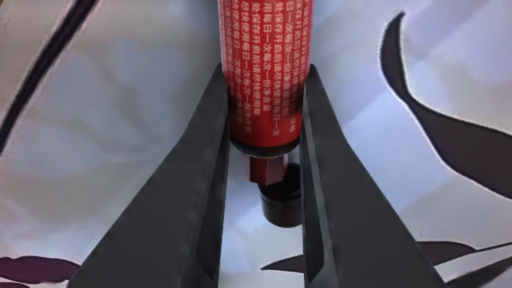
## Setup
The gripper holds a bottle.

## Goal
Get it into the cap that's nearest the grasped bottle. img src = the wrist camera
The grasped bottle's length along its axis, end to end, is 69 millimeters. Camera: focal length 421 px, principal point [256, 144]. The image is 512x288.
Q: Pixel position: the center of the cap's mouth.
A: [284, 178]

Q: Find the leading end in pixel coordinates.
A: [264, 170]

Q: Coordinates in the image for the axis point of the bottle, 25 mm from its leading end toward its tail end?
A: [265, 110]

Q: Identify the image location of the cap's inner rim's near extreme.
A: [287, 193]

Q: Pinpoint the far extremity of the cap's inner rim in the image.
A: [282, 164]

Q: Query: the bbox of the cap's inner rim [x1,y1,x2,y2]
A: [264, 164, 305, 193]

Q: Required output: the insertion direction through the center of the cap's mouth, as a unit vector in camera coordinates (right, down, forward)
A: [0.12, 0.77, 0.62]

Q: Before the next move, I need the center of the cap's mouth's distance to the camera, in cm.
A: 15.1 cm

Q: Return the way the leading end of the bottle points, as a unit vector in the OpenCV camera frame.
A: [0.01, 0.79, 0.62]

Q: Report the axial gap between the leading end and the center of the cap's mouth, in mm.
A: 6

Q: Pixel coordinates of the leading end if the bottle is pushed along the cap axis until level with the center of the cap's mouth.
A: [266, 183]

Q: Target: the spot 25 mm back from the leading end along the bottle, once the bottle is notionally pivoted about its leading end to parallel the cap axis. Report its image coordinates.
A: [256, 111]

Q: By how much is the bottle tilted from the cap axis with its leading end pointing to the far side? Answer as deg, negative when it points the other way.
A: 0

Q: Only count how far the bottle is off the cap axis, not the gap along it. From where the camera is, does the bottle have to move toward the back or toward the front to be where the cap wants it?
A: back

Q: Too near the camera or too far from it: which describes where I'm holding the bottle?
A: Too near the camera.
